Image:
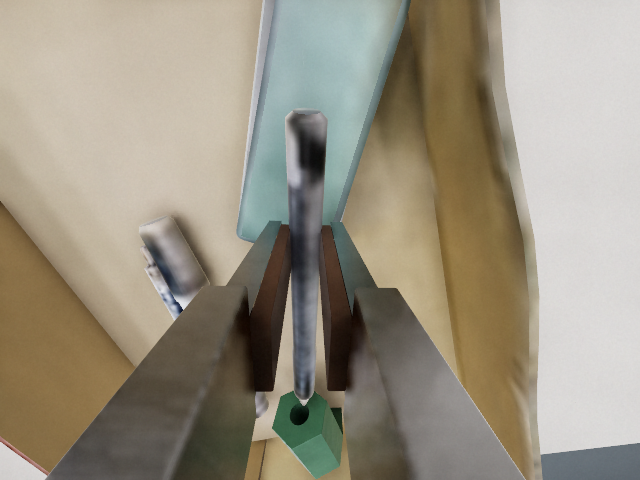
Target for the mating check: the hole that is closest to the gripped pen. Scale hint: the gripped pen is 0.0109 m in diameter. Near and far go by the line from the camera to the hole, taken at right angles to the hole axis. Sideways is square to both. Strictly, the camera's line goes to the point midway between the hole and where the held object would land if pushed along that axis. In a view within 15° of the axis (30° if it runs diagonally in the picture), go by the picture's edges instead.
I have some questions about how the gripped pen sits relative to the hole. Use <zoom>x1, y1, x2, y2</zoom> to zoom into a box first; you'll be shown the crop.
<zoom>260, 360, 360, 460</zoom>
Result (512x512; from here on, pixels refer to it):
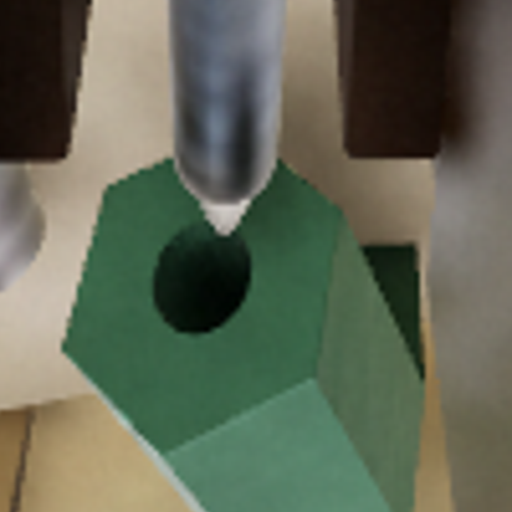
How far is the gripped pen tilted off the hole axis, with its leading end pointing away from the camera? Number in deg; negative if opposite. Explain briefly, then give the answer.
Leading end at (224, 230)
30 mm back along its center line: (226, 107)
If it were straight, that would be at (147, 97)
The difference has a component of 50.9 px toward the camera
At about 8.88 px/mm, that's 50.9 / 8.88 = 5.7 mm
Its tail end leans asin(5.7 / 30) = 11° that way, so its leading end points away from the camera
Answer: 11
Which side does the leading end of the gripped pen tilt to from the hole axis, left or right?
left
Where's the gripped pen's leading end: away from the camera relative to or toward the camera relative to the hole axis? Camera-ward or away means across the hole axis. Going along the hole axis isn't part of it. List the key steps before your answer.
Leading end at (224, 230), hole at (201, 275)
Gap along the axis ≈ 0.9 mm
Pushed straight in, it lands at (227, 234)
Its miss has a component of 15.1 px away from the camera
Scale that way ≈ 8.62 px/mm
Offset = 15.1 / 8.62 = 1.8 mm
Answer: away
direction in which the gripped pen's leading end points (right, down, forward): [-0.04, 0.79, 0.61]
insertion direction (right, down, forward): [0.23, 0.79, 0.56]
